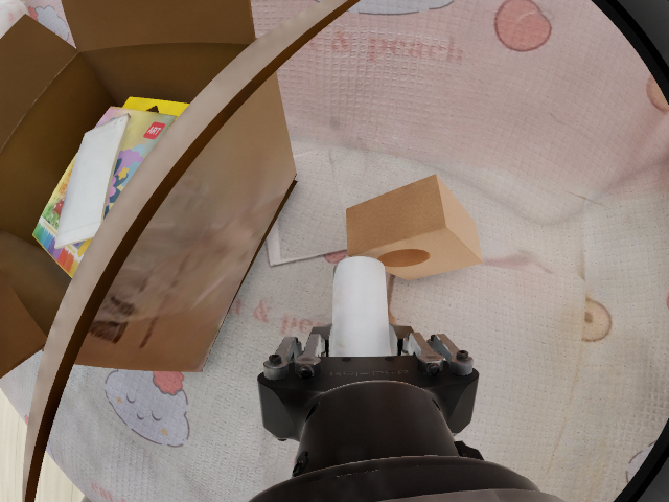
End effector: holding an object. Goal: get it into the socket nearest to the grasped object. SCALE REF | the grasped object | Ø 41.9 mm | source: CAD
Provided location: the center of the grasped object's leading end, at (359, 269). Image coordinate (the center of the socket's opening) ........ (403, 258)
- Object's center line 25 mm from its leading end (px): (359, 297)
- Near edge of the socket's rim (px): (405, 249)
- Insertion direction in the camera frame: [-0.02, -0.94, 0.35]
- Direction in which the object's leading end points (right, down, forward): [0.01, -0.84, 0.54]
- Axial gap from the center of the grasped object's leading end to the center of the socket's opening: 7.6 mm
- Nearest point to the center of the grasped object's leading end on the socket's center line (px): (404, 267)
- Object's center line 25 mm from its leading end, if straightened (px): (360, 299)

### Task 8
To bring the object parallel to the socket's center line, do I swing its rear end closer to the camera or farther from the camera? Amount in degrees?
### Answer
12 degrees farther
